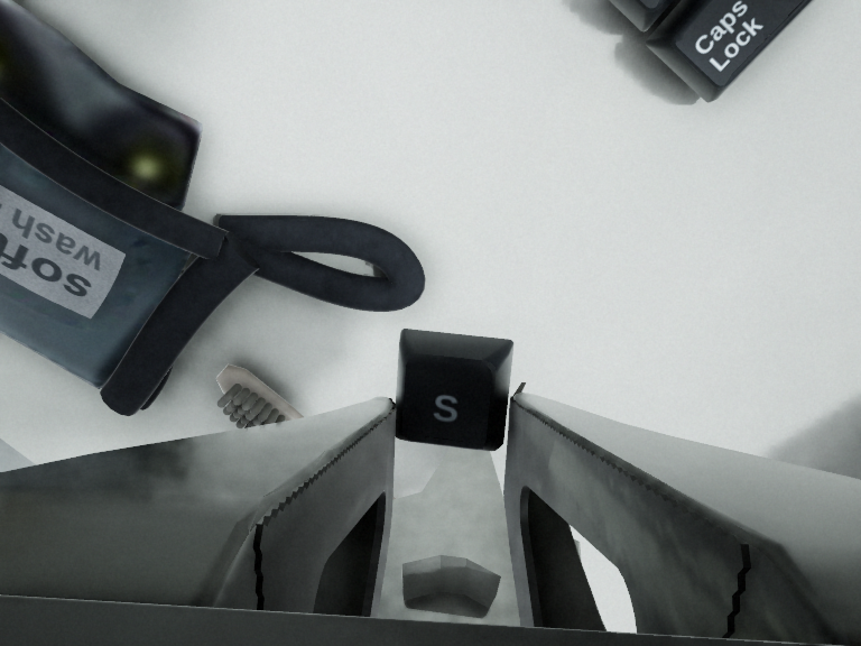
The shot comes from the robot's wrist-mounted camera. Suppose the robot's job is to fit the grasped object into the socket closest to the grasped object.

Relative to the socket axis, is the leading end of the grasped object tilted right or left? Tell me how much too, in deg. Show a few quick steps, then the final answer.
Leading end at (446, 447)
10 mm back along its center line: (450, 387)
If it were straight, that would be at (446, 395)
The difference has a component of 4.2 px right
At about 6.49 px/mm, that's 4.2 / 6.49 = 0.6 mm
Its tail end leans asin(0.6 / 10) = 3° that way, so its leading end points left
So: Left, 3°

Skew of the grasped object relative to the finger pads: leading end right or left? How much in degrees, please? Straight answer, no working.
Left, 2°

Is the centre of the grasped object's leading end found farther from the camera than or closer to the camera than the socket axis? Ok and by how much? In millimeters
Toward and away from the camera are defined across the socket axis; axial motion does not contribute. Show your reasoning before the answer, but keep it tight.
Leading end at (446, 447), socket at (448, 583)
Gap along the axis ≈ 34.5 mm
Pushed straight in, it lands at (444, 592)
Its miss has a component of 8.8 px closer to the camera
Scale that way ≈ 4.55 px/mm
Offset = 8.8 / 4.55 = 1.9 mm
So: Closer, 1.9 mm

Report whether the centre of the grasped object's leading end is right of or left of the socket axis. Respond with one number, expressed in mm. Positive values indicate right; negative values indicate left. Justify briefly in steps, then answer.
Leading end at (446, 447), socket at (448, 583)
Gap along the axis ≈ 34.5 mm
Pushed straight in, it lands at (444, 592)
Its miss has a component of 4.1 px left
Scale that way ≈ 5.32 px/mm
Offset = 4.1 / 5.32 = 0.8 mm
So: -0.8

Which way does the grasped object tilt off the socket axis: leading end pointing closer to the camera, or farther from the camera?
Closer

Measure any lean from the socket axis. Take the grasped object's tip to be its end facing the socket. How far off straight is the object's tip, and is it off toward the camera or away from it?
15°, toward the camera

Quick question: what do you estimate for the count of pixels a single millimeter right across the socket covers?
5.3

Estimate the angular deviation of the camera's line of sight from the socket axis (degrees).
39°
